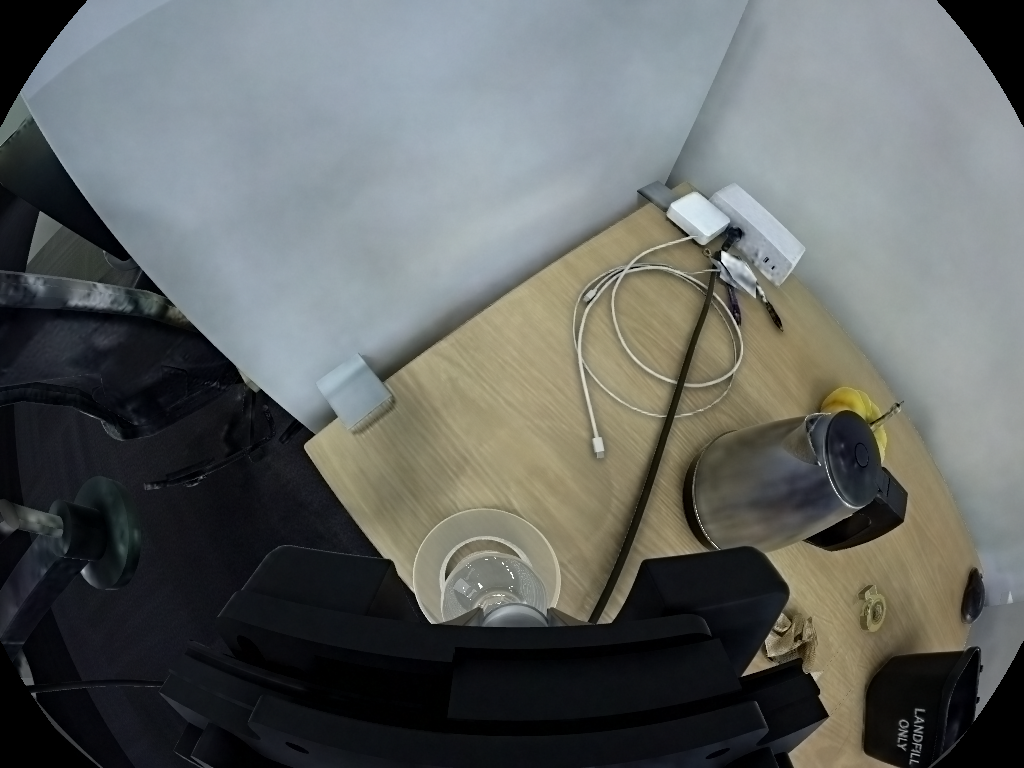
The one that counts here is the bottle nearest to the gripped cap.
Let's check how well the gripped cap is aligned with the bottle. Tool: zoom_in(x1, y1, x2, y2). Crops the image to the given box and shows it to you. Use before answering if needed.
zoom_in(450, 590, 560, 700)
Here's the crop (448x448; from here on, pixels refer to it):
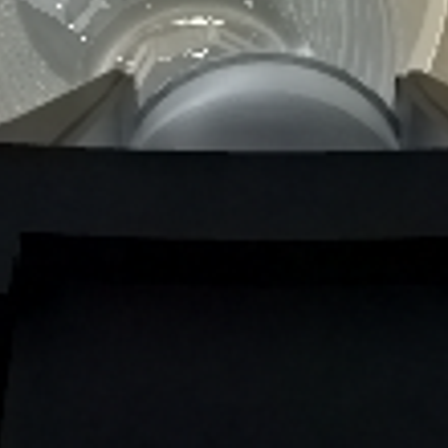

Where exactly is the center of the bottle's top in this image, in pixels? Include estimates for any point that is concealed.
[207, 121]

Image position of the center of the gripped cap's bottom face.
[264, 188]

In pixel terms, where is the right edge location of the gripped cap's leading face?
[417, 186]

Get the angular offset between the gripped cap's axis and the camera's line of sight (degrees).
19

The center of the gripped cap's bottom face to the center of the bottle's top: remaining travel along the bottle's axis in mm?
Unclear when looking along the axis: about 19 to 40 mm. A side view would settle it.

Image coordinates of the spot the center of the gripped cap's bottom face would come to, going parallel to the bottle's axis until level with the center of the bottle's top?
[233, 122]

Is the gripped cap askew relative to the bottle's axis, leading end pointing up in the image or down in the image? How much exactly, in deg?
5° up

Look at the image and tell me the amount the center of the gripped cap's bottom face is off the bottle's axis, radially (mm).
3
